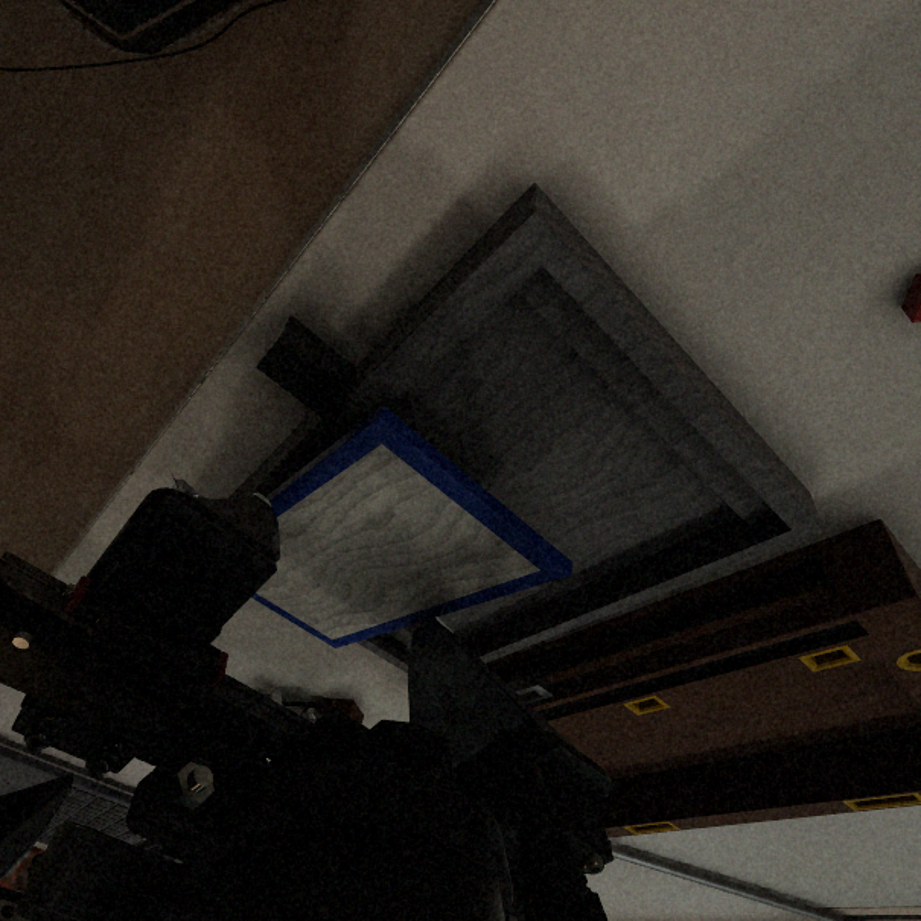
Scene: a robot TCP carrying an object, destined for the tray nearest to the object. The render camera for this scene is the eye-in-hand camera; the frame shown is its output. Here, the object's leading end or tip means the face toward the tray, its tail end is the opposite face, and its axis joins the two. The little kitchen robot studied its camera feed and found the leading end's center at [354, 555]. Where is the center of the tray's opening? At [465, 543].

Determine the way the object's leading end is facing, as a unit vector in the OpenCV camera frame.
[0.30, -0.81, 0.50]
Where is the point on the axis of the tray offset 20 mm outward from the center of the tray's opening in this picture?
[460, 590]
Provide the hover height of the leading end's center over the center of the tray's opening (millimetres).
10.3
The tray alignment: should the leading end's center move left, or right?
Right
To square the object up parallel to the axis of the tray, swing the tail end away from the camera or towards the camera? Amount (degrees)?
7° towards
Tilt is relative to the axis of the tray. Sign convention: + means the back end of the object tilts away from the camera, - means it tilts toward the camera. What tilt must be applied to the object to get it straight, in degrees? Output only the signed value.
-7
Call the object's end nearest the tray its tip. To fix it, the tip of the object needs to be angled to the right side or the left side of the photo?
It needs to be angled to the left side.
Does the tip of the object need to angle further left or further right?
Further left
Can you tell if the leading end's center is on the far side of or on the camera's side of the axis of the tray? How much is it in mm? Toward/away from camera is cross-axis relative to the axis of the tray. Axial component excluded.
3.9 mm to the far side
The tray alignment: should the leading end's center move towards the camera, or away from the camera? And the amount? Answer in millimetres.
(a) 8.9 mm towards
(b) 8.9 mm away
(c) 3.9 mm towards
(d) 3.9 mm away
c
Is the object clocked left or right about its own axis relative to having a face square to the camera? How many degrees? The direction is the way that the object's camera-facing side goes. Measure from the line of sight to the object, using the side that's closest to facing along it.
27° right
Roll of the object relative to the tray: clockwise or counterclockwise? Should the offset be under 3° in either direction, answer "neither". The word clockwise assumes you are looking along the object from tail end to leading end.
neither
